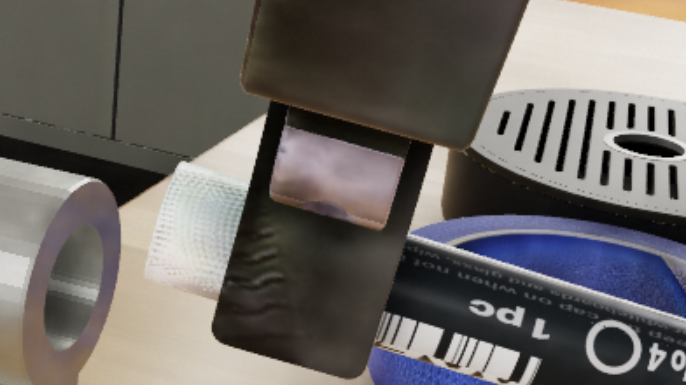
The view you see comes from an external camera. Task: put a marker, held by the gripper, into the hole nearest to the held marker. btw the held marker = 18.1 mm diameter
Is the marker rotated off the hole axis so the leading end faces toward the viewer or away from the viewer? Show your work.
If it were straight, the marker would be seen about 70° from end-on
It's seen about 85° from end-on
Its tail end leans 85 - 70 = 15° away from the viewer, so its leading end points toward the viewer
Answer: toward
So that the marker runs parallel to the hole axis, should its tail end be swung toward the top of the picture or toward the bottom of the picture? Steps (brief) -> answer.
Leading end at (162, 219)
50 mm back along its center line: (490, 320)
If it were straight, that would be at (497, 295)
The difference has a component of 23.3 px toward the bottom of the picture
At about 7.08 px/mm, that's 23.3 / 7.08 = 3.3 mm
Its tail end leans asin(3.3 / 50) = 4° that way, so its leading end points toward the top of the picture
Answer: up
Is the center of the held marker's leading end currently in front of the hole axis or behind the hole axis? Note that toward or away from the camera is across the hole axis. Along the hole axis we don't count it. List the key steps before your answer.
Leading end at (162, 219), hole at (74, 287)
Gap along the axis ≈ 14.6 mm
Pushed straight in, it lands at (72, 199)
Its miss has a component of 22.5 px toward the viewer
Scale that way ≈ 2.64 px/mm
Offset = 22.5 / 2.64 = 8.5 mm
Answer: in front
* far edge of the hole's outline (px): (98, 291)
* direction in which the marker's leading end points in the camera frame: [-0.96, -0.29, 0.02]
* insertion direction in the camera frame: [-0.94, -0.21, 0.27]
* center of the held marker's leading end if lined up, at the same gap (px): (161, 308)
